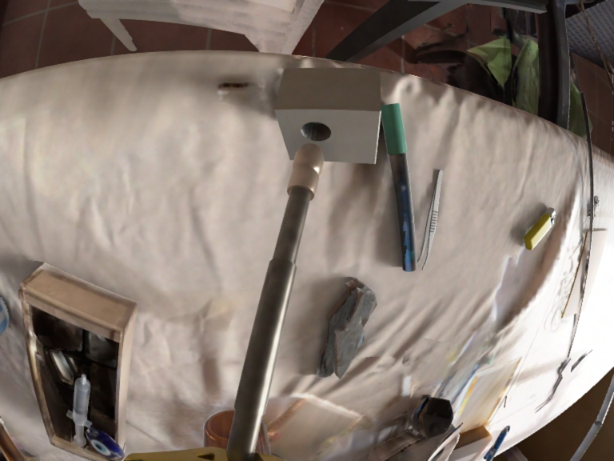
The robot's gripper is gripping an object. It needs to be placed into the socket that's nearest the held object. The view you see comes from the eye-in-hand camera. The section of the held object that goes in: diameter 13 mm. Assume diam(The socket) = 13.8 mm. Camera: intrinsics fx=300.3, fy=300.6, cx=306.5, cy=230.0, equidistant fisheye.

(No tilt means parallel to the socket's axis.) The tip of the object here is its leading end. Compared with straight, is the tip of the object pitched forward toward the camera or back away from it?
The tip is pitched back away from the camera.

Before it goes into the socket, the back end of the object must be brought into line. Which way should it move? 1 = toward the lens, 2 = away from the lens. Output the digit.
2

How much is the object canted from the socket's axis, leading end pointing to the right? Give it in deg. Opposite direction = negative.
4.2

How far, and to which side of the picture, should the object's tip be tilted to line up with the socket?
4.2° to the left

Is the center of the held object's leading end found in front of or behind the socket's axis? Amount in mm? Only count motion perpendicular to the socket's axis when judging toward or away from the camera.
5 mm behind

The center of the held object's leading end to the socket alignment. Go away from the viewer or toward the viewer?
toward

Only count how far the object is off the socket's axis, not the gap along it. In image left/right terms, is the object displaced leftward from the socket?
Yes

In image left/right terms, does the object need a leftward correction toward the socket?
No

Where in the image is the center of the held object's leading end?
(311, 149)

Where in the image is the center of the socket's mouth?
(316, 131)

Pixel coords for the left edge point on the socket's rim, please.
(300, 129)

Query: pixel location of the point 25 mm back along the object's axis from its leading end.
(300, 192)

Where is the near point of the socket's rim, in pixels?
(317, 122)

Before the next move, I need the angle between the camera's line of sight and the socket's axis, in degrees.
51.0

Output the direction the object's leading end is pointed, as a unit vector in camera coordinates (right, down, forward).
[0.19, -0.87, 0.46]

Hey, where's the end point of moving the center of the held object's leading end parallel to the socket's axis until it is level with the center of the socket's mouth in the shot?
(313, 138)
